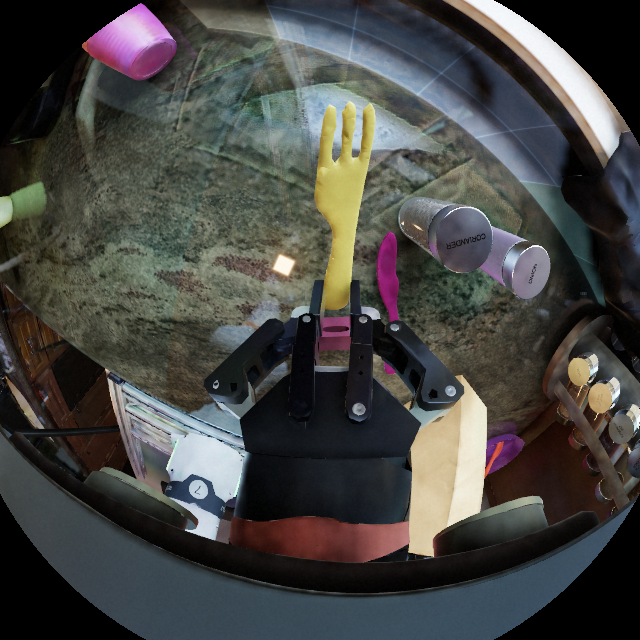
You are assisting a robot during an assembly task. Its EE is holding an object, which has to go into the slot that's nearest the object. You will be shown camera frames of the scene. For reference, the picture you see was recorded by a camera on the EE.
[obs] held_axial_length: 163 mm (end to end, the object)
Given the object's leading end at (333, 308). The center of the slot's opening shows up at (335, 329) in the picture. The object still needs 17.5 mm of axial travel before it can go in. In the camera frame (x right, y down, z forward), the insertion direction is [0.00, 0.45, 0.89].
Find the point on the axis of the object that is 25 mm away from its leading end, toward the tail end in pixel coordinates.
(335, 293)

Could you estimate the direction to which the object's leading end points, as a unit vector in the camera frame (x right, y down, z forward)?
[0.01, 0.42, 0.91]

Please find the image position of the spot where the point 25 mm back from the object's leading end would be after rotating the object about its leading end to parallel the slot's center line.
(335, 292)

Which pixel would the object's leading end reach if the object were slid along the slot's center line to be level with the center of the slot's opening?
(332, 318)

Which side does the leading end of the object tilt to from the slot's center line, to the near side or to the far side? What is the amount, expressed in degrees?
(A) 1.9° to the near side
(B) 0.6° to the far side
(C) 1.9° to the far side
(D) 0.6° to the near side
C

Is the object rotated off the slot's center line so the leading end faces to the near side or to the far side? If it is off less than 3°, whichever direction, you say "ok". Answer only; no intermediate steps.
ok

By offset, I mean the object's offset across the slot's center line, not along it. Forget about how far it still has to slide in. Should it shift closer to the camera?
Yes

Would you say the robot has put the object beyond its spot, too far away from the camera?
Yes

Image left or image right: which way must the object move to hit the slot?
Image right

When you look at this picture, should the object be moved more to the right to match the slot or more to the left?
right
